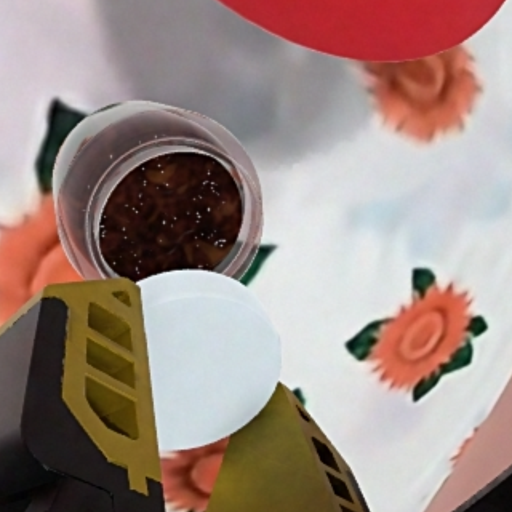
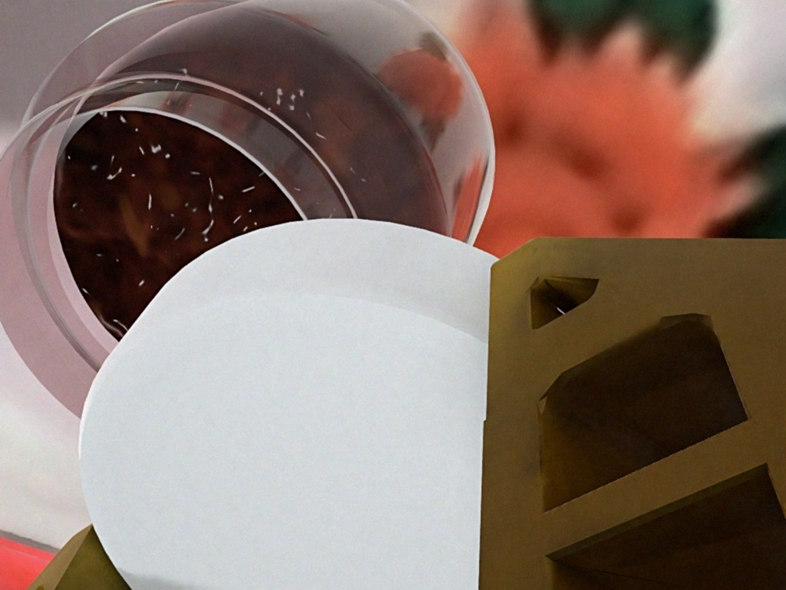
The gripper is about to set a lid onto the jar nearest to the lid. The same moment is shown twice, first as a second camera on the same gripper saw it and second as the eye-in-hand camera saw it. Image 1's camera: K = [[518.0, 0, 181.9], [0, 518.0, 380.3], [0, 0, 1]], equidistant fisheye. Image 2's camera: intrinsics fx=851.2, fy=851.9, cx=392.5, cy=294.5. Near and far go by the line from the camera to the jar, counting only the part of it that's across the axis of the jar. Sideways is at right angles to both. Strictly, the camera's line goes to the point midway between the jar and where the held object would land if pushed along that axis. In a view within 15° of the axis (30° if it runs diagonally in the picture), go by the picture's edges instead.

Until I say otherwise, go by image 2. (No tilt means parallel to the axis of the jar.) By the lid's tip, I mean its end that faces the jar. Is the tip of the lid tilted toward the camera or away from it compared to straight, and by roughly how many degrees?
Toward the camera, 1.7°

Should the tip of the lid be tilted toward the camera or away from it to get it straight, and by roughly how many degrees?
Away from the camera, 1.7°

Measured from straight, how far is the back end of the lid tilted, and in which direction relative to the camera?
1.7°, away from the camera

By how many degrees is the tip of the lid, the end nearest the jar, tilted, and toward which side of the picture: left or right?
6.0° to the left

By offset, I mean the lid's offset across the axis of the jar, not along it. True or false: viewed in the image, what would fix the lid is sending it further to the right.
False
